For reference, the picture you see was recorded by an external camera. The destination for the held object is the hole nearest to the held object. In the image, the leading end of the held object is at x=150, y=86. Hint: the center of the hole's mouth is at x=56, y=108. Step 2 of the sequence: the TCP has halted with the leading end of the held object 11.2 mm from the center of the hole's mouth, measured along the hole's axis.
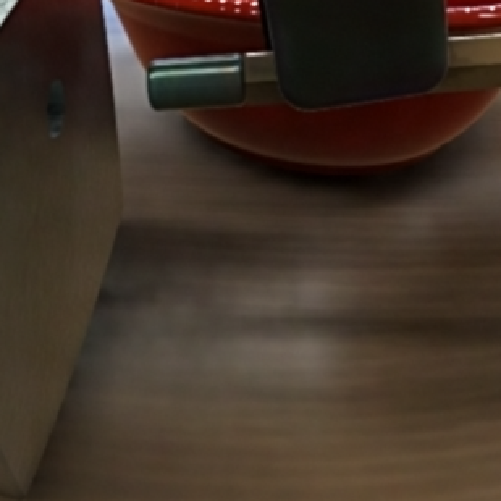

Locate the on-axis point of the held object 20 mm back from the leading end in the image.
x=297, y=75
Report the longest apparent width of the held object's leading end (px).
50
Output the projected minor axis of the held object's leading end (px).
9
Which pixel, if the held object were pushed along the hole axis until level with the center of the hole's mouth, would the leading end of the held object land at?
x=70, y=84
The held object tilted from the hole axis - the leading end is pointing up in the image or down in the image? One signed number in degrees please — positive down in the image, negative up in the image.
5
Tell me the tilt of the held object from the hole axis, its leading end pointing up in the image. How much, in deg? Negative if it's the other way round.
-5
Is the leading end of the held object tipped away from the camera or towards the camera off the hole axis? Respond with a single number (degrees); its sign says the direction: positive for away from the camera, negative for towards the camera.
3
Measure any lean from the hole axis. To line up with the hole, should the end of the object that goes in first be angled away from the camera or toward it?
toward
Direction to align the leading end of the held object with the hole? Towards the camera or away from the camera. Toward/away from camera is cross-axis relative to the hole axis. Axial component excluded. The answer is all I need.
Towards
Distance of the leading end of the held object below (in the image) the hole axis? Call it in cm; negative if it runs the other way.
-0.3
